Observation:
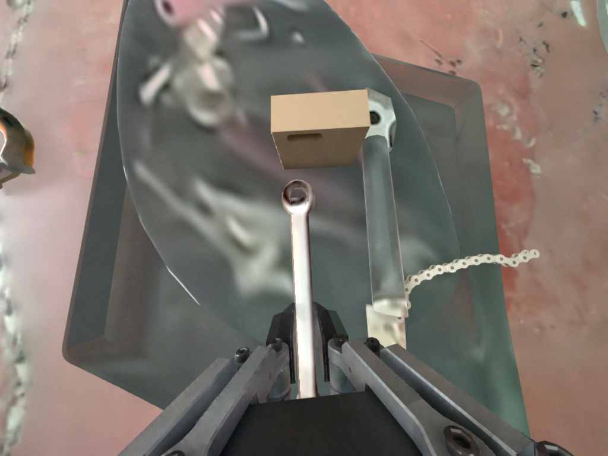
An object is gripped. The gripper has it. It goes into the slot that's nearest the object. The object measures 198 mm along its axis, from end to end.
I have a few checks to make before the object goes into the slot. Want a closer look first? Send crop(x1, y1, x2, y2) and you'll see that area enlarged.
crop(130, 70, 360, 300)
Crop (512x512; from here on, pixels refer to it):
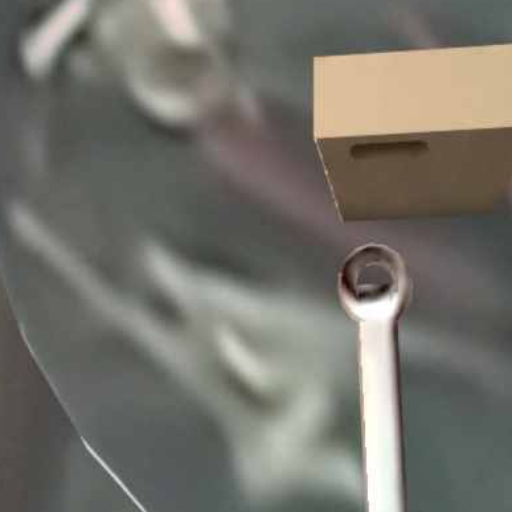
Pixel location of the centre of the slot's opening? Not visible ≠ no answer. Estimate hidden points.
(389, 150)
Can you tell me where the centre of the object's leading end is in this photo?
(372, 243)
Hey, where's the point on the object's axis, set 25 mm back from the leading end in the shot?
(375, 314)
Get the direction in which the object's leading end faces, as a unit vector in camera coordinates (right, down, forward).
[-0.05, -1.00, 0.01]
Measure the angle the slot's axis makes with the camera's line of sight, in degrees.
54°
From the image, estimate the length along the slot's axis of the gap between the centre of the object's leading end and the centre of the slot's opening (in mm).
29 mm
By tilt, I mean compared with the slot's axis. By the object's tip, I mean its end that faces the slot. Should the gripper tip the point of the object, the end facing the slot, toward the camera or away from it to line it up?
Away from it
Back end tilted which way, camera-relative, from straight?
Away from the camera.
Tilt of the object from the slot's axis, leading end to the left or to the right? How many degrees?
left, 1°
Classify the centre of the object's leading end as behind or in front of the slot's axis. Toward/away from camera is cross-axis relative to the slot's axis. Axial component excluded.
behind
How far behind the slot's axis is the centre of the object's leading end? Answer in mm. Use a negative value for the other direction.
9
